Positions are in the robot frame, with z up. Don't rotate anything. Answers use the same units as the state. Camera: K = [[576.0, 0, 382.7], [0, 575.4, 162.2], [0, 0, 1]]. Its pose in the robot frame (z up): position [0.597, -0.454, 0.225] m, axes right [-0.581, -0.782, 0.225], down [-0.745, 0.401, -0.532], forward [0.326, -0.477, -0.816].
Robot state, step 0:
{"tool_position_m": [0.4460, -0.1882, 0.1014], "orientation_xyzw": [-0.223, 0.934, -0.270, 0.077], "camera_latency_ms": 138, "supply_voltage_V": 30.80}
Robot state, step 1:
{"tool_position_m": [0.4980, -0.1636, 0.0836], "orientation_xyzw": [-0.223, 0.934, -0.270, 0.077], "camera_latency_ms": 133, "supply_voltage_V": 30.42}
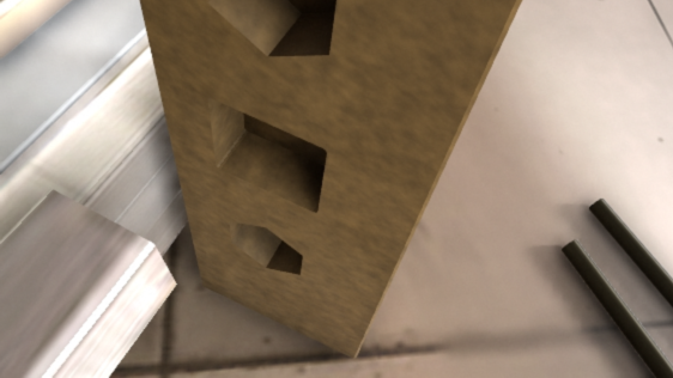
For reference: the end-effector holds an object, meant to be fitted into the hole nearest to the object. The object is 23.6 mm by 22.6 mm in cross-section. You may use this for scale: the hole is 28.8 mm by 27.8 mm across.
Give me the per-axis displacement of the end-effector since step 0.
[0.0520, 0.0246, -0.0178]

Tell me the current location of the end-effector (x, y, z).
[0.4980, -0.1636, 0.0836]

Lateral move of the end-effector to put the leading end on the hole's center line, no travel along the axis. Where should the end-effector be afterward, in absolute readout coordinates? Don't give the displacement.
[0.4846, -0.1715, 0.0825]

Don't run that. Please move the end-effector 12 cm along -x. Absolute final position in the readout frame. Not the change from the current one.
[0.3780, -0.1636, 0.0836]
